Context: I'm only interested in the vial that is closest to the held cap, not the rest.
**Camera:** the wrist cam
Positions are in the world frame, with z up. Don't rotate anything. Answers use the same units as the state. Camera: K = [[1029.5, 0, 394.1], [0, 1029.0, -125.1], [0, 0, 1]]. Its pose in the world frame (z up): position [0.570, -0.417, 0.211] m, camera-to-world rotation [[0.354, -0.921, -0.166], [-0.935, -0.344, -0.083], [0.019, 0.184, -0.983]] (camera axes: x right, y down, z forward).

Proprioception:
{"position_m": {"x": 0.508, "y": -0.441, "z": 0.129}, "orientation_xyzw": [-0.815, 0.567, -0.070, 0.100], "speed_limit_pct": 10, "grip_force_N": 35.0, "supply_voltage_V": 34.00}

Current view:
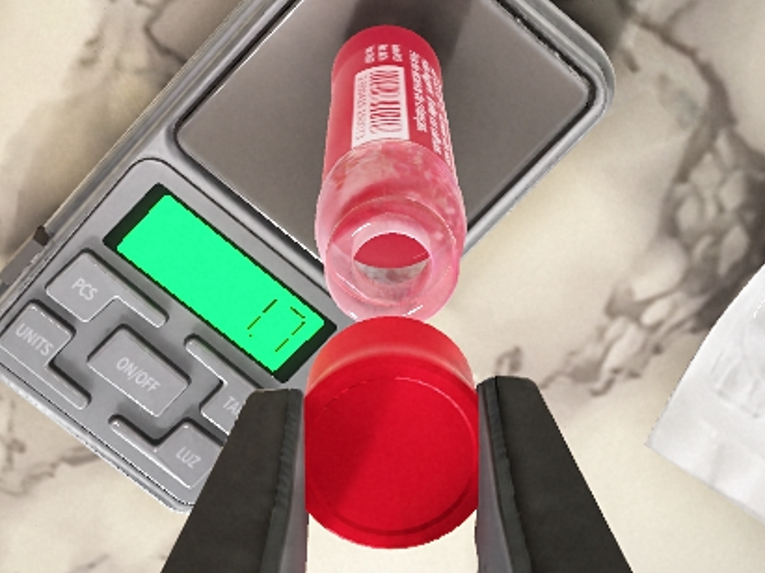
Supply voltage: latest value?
34.00 V
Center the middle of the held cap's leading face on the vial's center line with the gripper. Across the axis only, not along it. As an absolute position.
{"x": 0.508, "y": -0.442, "z": 0.129}
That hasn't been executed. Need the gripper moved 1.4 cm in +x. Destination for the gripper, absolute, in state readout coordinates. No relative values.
{"x": 0.522, "y": -0.441, "z": 0.129}
